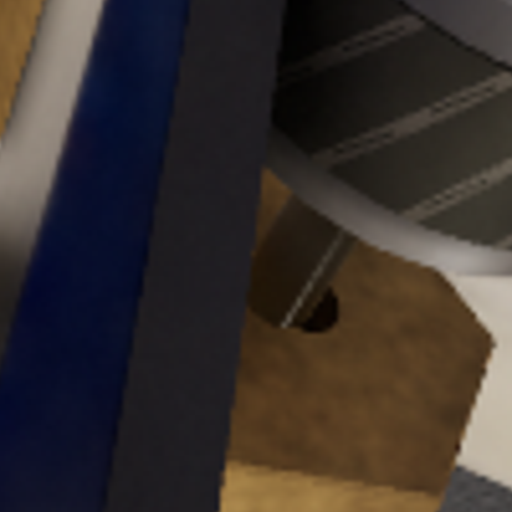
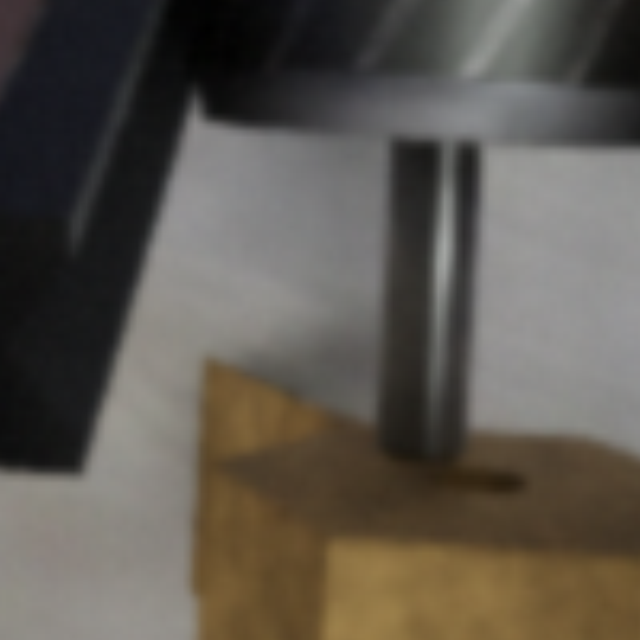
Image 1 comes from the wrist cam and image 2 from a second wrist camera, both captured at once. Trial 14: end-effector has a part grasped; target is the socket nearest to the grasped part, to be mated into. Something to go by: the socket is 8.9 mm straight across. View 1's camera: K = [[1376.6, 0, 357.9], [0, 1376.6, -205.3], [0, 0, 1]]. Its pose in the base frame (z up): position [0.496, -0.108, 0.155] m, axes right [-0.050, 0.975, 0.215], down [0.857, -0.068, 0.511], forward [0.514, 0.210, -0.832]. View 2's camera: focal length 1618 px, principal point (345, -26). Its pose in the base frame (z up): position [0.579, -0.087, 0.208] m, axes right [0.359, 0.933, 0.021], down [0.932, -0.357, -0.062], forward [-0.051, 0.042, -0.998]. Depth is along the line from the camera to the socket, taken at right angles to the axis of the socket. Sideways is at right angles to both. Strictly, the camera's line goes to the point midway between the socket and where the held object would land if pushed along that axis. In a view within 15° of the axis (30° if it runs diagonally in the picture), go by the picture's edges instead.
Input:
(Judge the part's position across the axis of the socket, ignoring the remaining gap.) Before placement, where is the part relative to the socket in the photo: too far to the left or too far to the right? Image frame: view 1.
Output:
It's too far to the left.
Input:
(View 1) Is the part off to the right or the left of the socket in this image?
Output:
The left
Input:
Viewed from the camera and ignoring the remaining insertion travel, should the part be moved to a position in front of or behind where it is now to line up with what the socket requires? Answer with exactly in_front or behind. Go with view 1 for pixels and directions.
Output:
behind
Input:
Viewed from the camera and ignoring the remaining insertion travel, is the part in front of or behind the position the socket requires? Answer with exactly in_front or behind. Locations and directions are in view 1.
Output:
in_front
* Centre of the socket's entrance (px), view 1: (302, 298)
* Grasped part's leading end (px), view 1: (272, 298)
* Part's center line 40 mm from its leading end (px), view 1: (456, 7)
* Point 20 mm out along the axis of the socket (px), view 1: (385, 166)
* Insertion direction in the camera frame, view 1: [-0.44, 0.81, 0.38]
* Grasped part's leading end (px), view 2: (420, 453)
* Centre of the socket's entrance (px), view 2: (477, 480)
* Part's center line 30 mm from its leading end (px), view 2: (437, 115)
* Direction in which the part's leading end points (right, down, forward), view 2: [-0.05, 1.00, -0.06]
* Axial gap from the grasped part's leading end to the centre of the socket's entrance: 3 mm
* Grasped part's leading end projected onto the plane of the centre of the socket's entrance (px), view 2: (419, 486)
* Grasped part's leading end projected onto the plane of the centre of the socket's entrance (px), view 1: (261, 317)
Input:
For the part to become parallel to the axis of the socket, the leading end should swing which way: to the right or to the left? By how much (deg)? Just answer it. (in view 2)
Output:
0 degrees
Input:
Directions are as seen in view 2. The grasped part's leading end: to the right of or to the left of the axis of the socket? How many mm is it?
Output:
Left, 5 mm
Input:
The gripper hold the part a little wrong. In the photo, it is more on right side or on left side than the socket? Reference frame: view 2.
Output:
Left side
